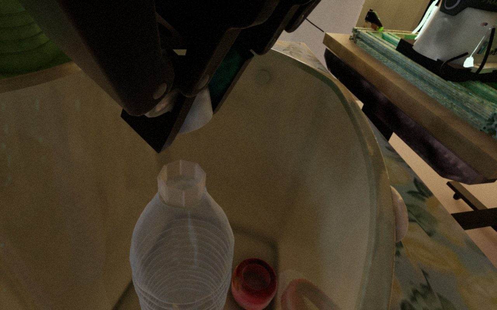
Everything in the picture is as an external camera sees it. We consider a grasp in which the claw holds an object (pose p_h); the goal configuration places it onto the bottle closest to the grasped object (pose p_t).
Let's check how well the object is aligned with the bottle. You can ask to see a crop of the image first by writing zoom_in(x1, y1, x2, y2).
zoom_in(90, 80, 260, 250)
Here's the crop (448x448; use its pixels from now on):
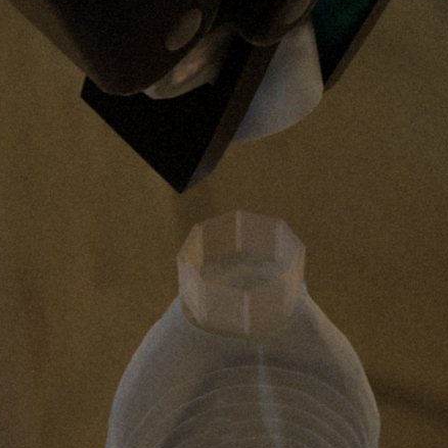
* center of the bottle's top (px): [242, 250]
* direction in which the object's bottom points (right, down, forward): [0.06, 0.82, 0.57]
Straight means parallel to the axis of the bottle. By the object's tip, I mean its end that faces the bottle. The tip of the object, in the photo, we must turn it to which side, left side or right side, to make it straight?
left
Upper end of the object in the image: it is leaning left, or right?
left
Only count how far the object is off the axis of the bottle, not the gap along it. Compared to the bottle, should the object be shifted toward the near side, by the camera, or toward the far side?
Toward the near side, 3.0 mm.
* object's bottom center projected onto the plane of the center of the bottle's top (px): [238, 239]
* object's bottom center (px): [237, 103]
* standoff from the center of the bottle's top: 30.3 mm
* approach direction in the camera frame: [-0.14, 0.76, 0.63]
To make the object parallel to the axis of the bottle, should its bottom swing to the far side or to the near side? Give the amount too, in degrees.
far side, 6.4°
